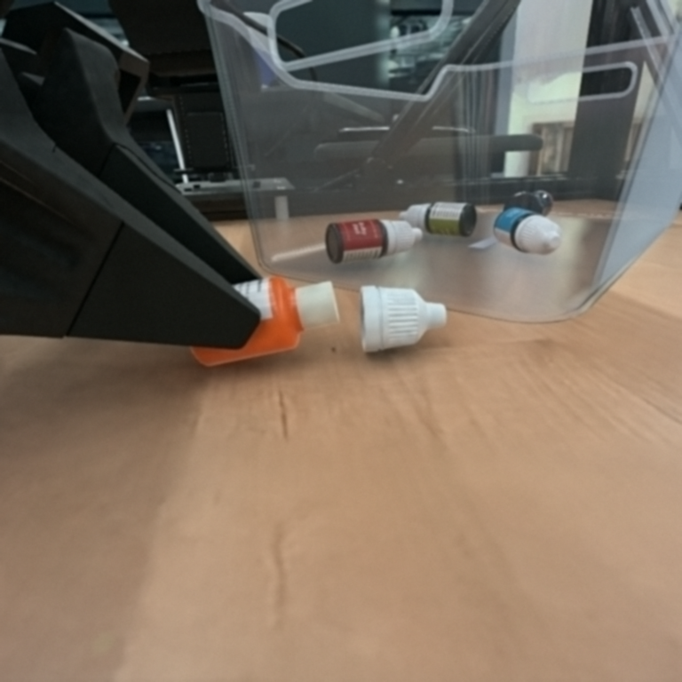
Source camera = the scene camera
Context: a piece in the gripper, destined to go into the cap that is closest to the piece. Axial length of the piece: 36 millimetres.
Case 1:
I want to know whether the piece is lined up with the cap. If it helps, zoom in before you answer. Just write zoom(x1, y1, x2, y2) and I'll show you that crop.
zoom(210, 220, 390, 400)
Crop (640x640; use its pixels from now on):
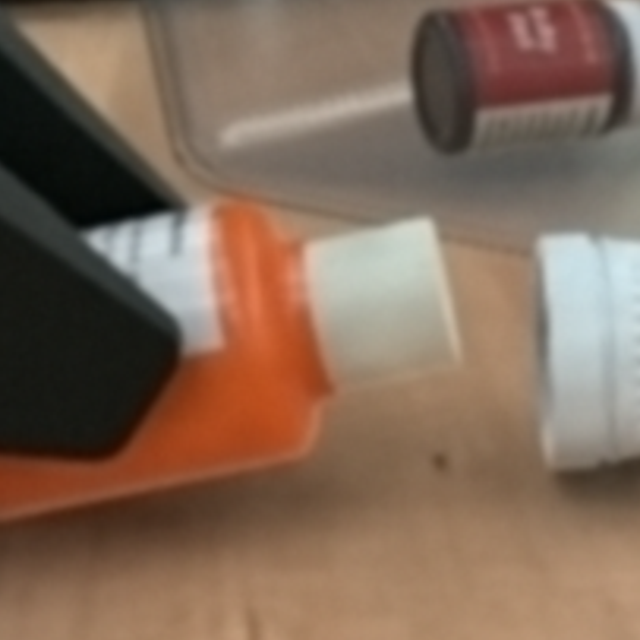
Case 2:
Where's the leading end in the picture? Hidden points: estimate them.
(444, 292)
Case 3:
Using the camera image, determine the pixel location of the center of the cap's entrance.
(543, 353)
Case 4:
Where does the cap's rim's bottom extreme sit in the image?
(547, 450)
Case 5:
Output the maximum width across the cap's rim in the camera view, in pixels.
195 px
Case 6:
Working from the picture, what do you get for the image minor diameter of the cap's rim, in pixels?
13 px
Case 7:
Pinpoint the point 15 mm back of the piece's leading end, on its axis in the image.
(240, 335)
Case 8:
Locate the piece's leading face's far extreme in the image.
(449, 292)
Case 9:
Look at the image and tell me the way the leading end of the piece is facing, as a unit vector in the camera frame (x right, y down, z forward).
[0.98, -0.20, -0.06]
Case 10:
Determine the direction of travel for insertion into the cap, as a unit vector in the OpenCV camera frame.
[1.00, -0.05, 0.02]
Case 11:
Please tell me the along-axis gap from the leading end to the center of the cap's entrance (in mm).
7.1 mm
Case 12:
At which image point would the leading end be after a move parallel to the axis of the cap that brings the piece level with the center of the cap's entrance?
(544, 287)
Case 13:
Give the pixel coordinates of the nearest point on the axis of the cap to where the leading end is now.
(447, 357)
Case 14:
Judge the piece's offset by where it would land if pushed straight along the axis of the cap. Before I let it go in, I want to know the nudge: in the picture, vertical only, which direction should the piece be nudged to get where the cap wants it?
Down
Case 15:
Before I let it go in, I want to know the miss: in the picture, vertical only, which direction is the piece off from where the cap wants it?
Up
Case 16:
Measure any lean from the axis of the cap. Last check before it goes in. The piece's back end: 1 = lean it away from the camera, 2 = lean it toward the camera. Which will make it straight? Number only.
2
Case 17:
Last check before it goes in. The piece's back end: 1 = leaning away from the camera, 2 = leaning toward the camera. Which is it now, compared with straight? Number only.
1
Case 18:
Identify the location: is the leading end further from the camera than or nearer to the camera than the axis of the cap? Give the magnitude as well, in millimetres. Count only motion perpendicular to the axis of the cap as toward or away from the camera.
Unclear from this view: probably between 14.0 mm nearer and 0.0 mm. I'd look again from closer, or from another side.
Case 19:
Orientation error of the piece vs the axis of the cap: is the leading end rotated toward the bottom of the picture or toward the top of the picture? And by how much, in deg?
up, 9°
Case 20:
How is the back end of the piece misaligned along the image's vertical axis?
Tilted down
